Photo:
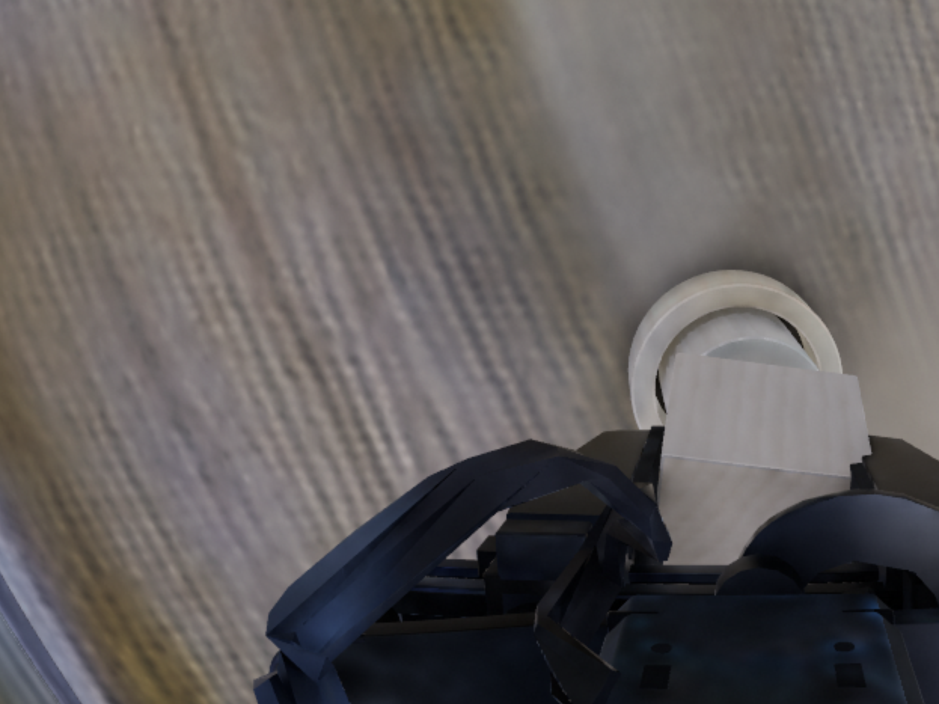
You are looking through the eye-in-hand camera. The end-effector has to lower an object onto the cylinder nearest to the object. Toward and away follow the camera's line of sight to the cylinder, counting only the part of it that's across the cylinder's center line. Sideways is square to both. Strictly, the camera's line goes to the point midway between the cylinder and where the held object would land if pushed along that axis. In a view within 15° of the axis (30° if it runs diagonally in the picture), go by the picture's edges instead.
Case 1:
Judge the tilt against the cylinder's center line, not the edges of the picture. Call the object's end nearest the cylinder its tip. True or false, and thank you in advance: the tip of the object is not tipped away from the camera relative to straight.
True

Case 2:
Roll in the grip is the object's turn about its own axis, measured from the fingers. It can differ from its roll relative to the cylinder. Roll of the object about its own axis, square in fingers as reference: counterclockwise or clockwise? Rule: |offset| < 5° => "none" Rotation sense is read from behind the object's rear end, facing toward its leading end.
Clockwise

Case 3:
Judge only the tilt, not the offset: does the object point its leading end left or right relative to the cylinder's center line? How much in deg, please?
13° right

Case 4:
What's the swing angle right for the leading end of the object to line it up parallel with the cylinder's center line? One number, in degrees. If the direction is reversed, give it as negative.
-13

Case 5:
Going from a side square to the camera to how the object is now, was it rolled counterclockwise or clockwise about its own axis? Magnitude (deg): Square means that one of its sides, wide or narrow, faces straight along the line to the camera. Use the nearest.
8° clockwise
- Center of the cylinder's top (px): [751, 416]
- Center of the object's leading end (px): [754, 440]
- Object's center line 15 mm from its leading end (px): [754, 492]
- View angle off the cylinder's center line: 21°
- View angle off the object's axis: 33°
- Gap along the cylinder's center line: 12.9 mm
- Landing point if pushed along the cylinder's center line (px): [743, 415]
